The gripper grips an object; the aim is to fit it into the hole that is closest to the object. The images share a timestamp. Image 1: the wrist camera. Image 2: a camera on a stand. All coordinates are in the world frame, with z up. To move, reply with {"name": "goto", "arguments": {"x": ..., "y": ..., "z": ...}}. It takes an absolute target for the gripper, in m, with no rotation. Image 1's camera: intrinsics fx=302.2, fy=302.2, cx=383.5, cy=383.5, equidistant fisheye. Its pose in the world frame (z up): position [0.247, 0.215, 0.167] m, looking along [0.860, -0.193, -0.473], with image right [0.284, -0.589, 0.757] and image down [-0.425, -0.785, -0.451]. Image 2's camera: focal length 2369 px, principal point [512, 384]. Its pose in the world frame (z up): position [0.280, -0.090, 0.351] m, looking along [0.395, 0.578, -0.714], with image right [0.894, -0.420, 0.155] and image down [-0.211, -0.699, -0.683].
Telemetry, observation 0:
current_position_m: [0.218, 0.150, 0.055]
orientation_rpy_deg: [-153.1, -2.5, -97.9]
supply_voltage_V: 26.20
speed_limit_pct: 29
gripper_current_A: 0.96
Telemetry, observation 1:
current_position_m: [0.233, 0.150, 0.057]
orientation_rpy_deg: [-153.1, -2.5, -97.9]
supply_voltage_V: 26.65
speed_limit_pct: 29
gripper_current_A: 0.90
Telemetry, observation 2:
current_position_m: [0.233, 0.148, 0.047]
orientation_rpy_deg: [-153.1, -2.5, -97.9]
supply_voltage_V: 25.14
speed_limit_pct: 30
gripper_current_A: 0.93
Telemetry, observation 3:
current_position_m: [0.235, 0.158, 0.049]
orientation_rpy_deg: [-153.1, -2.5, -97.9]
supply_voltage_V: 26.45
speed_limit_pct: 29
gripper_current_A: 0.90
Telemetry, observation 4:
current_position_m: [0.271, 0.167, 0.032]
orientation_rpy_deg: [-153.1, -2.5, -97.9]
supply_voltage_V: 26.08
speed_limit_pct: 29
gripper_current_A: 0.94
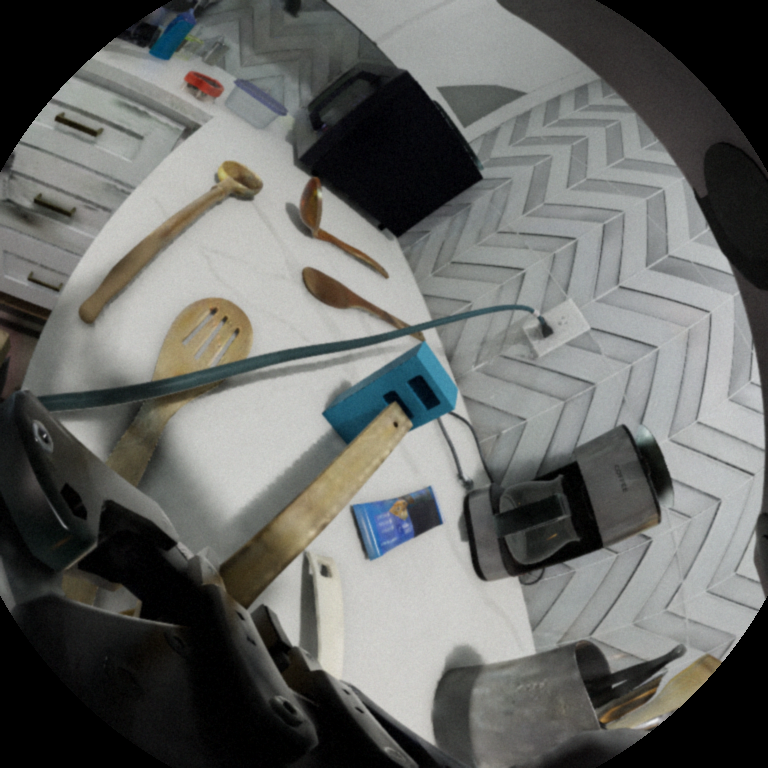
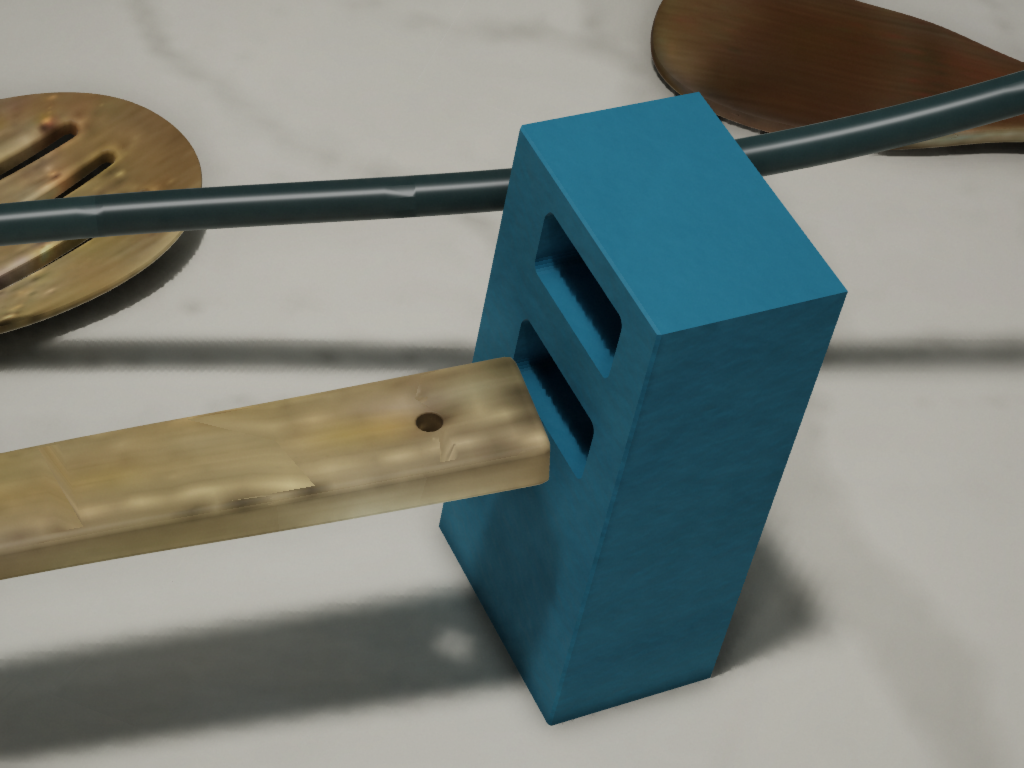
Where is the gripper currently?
[0.271, 0.167, 0.032]
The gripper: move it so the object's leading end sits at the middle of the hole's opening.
{"name": "goto", "arguments": {"x": 0.277, "y": 0.172, "z": 0.030}}
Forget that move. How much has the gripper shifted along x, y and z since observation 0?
[0.053, 0.017, -0.023]
